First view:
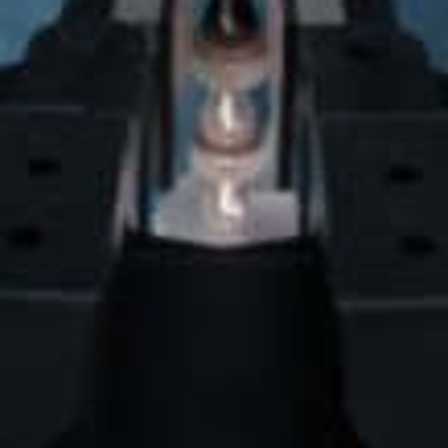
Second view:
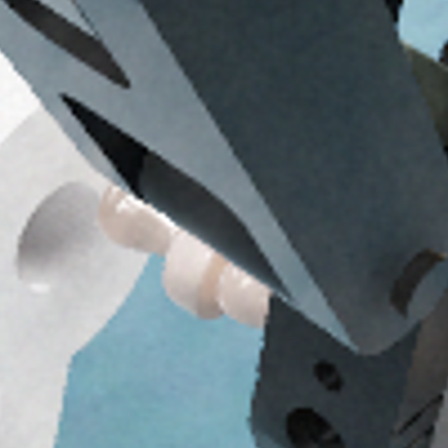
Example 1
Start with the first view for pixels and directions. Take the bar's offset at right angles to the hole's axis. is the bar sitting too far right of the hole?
no

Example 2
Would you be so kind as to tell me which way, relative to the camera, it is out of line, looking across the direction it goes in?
Toward the camera

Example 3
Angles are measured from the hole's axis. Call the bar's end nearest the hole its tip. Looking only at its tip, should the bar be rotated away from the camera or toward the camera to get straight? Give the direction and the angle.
Away from the camera, 3.4°

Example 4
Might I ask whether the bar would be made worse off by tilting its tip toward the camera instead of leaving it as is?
Yes
